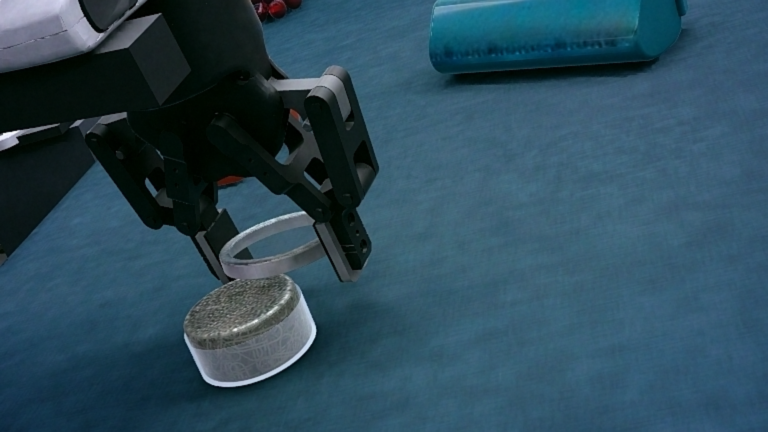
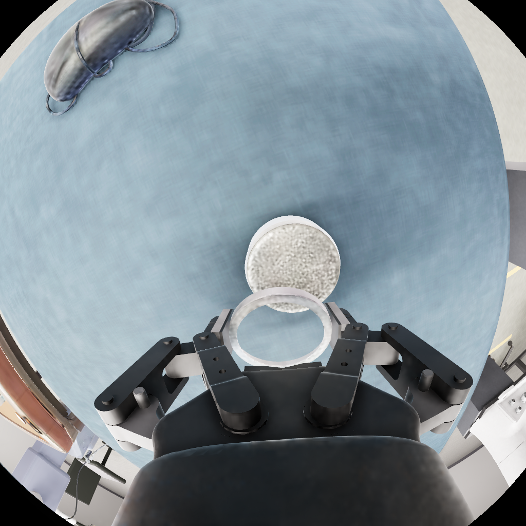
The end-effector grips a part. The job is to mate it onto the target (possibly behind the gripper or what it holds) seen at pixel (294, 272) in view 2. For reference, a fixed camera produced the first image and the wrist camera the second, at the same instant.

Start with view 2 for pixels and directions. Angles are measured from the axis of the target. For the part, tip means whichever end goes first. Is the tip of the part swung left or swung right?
It's swung right.
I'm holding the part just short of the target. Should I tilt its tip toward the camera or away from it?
Away from the camera.
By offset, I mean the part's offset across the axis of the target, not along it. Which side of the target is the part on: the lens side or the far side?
the far side
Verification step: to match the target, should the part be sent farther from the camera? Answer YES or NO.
NO
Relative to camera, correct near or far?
Near
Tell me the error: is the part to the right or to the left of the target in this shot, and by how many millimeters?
To the left, 15 millimeters
